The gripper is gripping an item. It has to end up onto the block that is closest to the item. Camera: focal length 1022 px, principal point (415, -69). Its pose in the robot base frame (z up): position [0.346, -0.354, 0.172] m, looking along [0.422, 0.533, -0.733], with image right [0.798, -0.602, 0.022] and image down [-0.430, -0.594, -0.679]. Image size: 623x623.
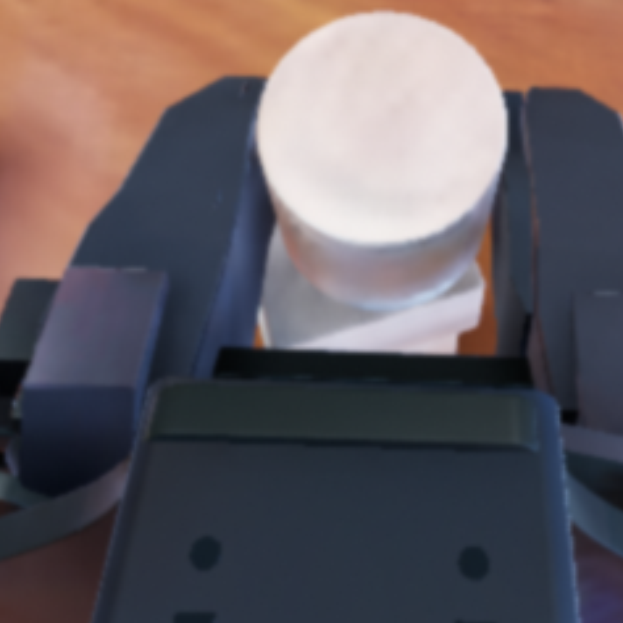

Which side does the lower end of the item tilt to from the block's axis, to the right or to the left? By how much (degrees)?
1° right
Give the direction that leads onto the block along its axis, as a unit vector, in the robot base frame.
[0.00, 0.00, -1.00]
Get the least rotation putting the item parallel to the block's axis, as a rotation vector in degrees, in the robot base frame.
[-7, 5, 0]
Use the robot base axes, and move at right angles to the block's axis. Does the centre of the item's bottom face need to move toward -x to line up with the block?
yes
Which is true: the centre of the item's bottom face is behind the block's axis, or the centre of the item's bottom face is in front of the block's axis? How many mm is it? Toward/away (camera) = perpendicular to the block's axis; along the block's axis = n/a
0 mm
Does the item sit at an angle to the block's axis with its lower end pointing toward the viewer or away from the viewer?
away
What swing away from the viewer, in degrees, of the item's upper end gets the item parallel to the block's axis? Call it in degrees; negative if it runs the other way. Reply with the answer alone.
+9
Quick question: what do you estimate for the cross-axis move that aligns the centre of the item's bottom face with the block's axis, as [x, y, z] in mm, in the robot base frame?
[-3.4, 2.9, 0.0]
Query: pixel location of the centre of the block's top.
(353, 226)
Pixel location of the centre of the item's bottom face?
(383, 203)
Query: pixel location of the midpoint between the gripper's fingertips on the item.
(386, 111)
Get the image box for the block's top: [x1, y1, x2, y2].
[228, 116, 488, 355]
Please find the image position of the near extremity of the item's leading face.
(387, 312)
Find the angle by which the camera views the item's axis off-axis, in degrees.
19
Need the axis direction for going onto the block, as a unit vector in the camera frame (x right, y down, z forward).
[-0.02, 0.68, 0.73]
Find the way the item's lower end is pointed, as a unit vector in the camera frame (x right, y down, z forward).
[-0.02, 0.56, 0.83]
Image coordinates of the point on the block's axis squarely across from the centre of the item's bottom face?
(352, 201)
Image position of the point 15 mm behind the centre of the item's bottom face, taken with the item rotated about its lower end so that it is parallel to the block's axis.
(383, 148)
